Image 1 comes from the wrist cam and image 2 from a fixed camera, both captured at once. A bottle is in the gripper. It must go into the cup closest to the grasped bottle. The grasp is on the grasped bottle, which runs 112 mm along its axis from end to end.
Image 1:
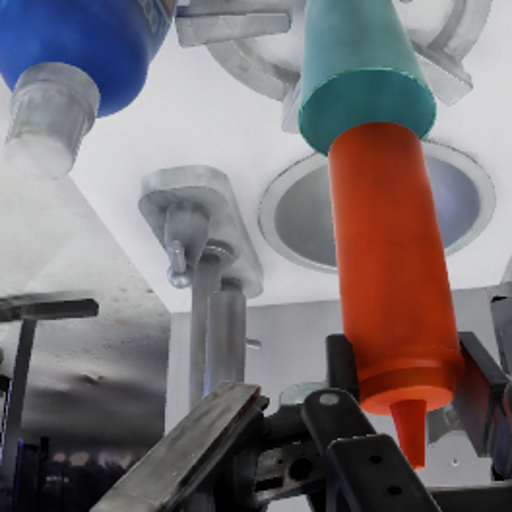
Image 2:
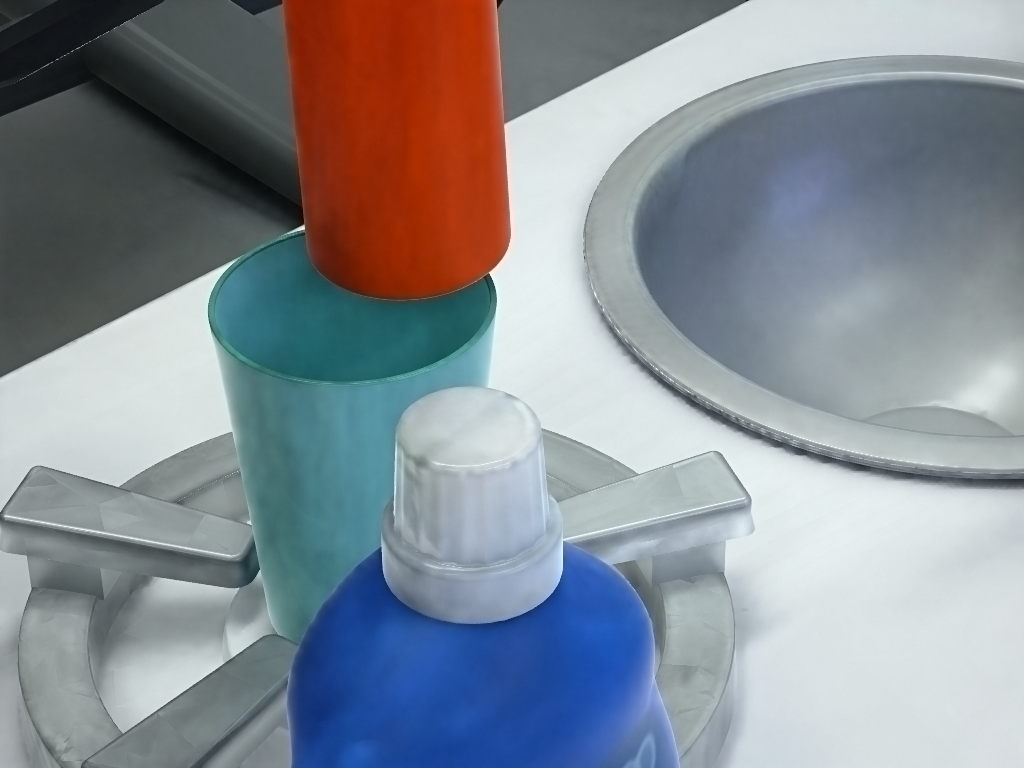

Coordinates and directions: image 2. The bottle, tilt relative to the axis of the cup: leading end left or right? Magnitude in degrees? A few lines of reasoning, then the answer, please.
Leading end at [409, 243]
30 mm back along its center line: [397, 94]
If it were straight, that would be at [403, 91]
The difference has a component of 6.1 px left
At about 6.07 px/mm, that's 6.1 / 6.07 = 1.0 mm
Its tail end leans asin(1.0 / 30) = 2° that way, so its leading end points right
Answer: right, 2°

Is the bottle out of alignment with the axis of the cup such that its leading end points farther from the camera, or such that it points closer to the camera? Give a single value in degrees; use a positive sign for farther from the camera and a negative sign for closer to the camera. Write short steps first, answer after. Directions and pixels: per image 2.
If it were straight, the bottle would be seen about 57° from end-on
It's seen about 55° from end-on
Its tail end leans 57 - 55 = 2° closer to the camera, so its leading end points farther from the camera
Answer: 2

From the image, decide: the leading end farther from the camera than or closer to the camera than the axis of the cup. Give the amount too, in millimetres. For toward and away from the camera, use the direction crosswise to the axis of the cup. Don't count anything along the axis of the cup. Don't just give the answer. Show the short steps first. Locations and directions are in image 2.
Image 2: leading end at [409, 243], cup at [352, 300]
Image 1: leading end at [375, 154], cup at [367, 119]
Let g be the gap along the axis, d the offset away from image 2's camera, and s the offset to the right in image 2
s ≈ 10.1 mm
In image 2 it looks 9.3 mm out along the axis: 0.83 g + 0.56 d - 0.01 s = 9.3
In image 1 it looks 0.7 mm across the axis (right is positive): 0.71 d - 0.7 s = 0.7
Solving: g = 3.9 mm, d = 10.9 mm
Answer: farther, 10.9 mm

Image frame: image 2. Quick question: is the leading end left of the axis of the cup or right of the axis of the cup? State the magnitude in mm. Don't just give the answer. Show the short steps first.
Leading end at [409, 243], cup at [352, 300]
Gap along the axis ≈ 3.8 mm
Pushed straight in, it lands at [410, 262]
Its miss has a component of 59.3 px right
Scale that way ≈ 5.88 px/mm
Offset = 59.3 / 5.88 = 10.1 mm
Answer: right, 10.1 mm
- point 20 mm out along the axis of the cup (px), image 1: [374, 163]
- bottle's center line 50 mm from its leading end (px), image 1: [392, 272]
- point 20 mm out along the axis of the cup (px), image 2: [347, 200]
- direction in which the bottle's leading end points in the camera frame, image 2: [0.04, 0.79, 0.61]
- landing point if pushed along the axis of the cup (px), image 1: [373, 146]
